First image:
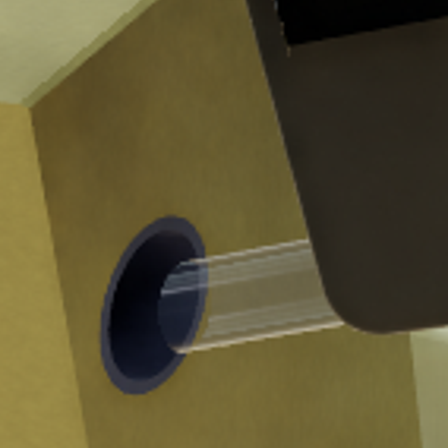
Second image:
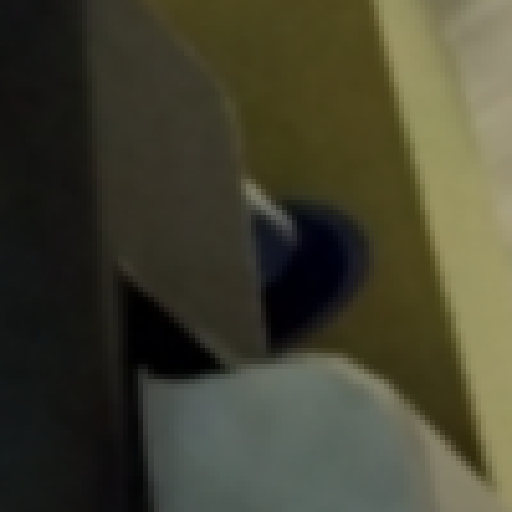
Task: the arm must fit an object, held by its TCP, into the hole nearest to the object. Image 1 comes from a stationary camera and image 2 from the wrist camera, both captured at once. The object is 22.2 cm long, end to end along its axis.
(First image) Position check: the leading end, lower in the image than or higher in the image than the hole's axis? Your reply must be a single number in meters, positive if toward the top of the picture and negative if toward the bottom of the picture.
0.0001
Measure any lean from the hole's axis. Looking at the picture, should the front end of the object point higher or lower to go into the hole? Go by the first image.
higher
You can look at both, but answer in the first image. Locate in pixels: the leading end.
(185, 306)
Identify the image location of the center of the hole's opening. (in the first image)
(155, 305)
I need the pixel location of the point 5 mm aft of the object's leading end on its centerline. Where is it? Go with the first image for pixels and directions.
(246, 295)
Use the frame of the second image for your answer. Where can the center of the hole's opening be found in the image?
(240, 282)
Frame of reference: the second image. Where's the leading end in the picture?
(224, 260)
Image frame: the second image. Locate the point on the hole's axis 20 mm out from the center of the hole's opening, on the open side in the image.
(120, 72)
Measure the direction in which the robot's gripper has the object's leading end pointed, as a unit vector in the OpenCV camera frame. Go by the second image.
[0.48, 0.51, 0.72]
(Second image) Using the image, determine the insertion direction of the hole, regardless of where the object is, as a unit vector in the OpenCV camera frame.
[0.39, 0.71, 0.59]
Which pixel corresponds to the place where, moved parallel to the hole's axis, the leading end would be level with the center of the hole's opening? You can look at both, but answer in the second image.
(238, 284)
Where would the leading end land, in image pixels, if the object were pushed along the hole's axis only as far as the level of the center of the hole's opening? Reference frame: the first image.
(156, 303)
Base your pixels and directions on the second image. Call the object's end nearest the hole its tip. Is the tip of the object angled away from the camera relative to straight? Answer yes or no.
yes
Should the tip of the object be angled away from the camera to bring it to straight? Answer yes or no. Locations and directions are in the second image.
no
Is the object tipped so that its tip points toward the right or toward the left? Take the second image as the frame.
Its tip points toward the right.
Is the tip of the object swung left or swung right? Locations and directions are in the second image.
It's swung right.
